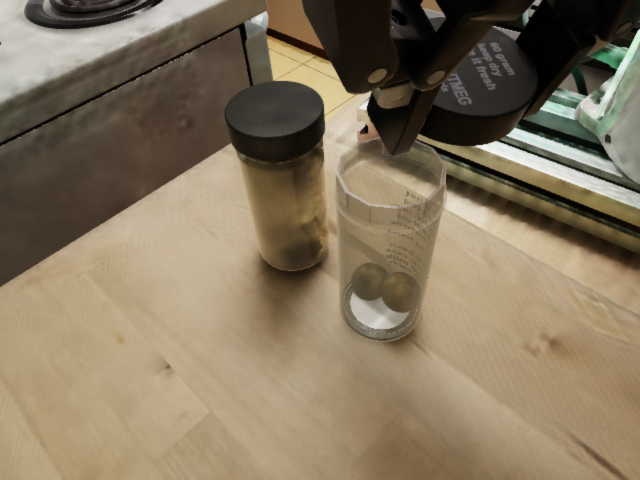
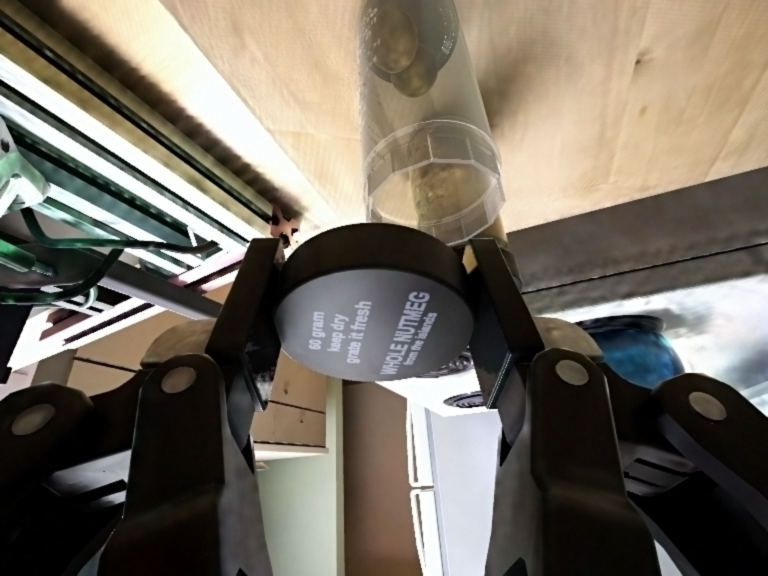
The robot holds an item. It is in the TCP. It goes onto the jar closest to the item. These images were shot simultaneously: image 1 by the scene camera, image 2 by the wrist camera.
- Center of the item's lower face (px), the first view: [451, 93]
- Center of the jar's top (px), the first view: [390, 169]
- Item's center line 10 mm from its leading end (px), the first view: [460, 70]
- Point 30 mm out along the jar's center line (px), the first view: [395, 105]
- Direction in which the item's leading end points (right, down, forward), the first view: [-0.08, 0.50, 0.86]
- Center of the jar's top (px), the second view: [434, 211]
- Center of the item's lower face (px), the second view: [375, 294]
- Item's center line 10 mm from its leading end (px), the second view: [374, 325]
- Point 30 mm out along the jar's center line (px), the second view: [448, 295]
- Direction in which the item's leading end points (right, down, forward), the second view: [-0.01, -0.76, 0.65]
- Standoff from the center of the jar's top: 30.6 mm
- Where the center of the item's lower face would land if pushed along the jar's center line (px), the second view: [369, 205]
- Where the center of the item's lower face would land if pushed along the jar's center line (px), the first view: [440, 159]
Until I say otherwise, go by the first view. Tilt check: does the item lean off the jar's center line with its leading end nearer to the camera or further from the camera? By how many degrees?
9 degrees further
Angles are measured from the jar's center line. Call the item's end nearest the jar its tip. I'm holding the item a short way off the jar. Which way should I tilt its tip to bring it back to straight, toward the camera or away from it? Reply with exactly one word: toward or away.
toward
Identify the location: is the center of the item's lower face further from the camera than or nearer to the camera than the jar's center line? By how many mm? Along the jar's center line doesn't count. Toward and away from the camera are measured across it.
8.9 mm further
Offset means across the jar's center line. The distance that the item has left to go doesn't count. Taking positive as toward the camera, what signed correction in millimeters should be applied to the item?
+8.9 mm
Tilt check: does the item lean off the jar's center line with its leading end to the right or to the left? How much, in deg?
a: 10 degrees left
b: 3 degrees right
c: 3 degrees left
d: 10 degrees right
a
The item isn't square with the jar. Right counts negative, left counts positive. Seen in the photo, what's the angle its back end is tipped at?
-10°
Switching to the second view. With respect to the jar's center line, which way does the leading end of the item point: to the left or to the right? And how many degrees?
1 degree right
